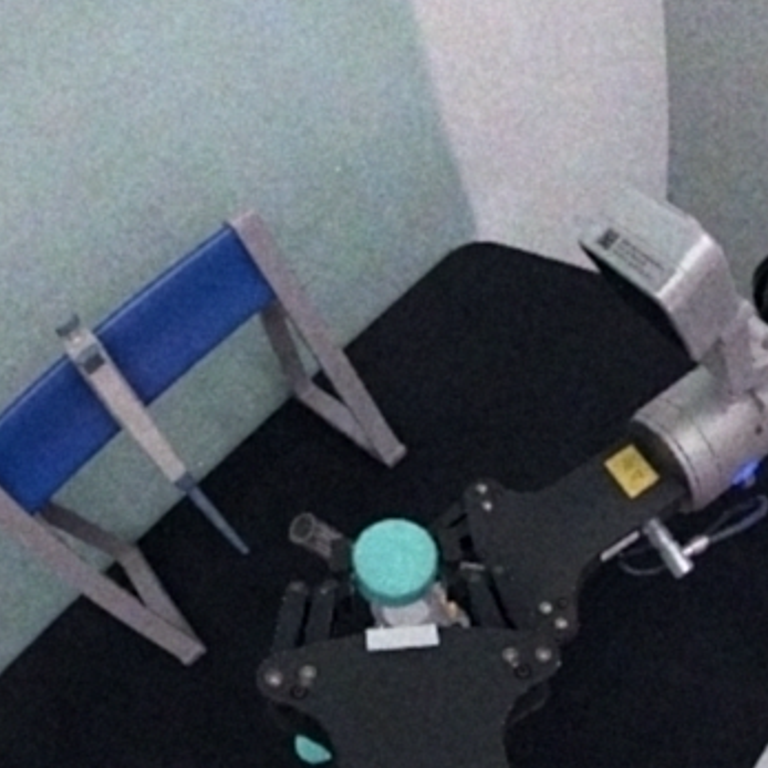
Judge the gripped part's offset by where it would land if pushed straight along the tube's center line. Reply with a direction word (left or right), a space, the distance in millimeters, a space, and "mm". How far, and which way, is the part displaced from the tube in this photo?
right 2 mm
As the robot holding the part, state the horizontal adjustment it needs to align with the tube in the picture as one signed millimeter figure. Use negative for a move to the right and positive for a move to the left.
+2 mm
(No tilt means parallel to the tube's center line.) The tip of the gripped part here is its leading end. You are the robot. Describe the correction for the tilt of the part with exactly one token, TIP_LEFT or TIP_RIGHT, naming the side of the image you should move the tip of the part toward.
TIP_RIGHT
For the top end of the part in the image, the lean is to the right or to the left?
right
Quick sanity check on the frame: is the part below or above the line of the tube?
Above
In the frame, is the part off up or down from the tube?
up
